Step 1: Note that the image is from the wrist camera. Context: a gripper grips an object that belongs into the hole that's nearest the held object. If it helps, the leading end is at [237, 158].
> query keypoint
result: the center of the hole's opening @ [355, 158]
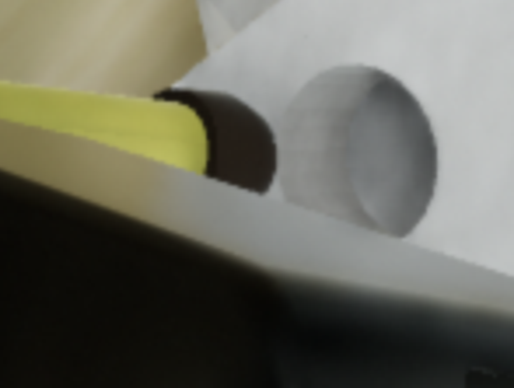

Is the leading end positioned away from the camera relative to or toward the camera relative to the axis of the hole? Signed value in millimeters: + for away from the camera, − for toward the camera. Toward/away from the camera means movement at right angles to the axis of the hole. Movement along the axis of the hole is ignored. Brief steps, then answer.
Leading end at [237, 158], hole at [355, 158]
Gap along the axis ≈ 5.8 mm
Pushed straight in, it lands at [270, 157]
Its miss has a component of 84.7 px away from the camera
Scale that way ≈ 8.71 px/mm
Offset = 84.7 / 8.71 = 9.7 mm
Answer: +9.7

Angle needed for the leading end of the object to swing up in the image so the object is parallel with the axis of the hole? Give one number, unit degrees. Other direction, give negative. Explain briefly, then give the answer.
Leading end at [237, 158]
20 mm back along its center line: [88, 134]
If it were straight, that would be at [111, 164]
The difference has a component of 30.3 px up in the image
At about 11.26 px/mm, that's 30.3 / 11.26 = 2.7 mm
Its tail end leans asin(2.7 / 20) = 8° that way, so its leading end points down in the image
Answer: +8

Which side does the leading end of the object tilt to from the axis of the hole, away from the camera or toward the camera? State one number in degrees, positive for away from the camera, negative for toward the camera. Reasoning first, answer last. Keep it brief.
Leading end at [237, 158]
20 mm back along its center line: [88, 134]
If it were straight, that would be at [111, 164]
The difference has a component of 23.7 px away from the camera
At about 9.04 px/mm, that's 23.7 / 9.04 = 2.6 mm
Its tail end leans asin(2.6 / 20) = 7° that way, so its leading end points toward the camera
Answer: -7
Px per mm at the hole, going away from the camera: 8.9
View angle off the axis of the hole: 31°
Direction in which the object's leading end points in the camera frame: [0.60, 0.10, 0.79]
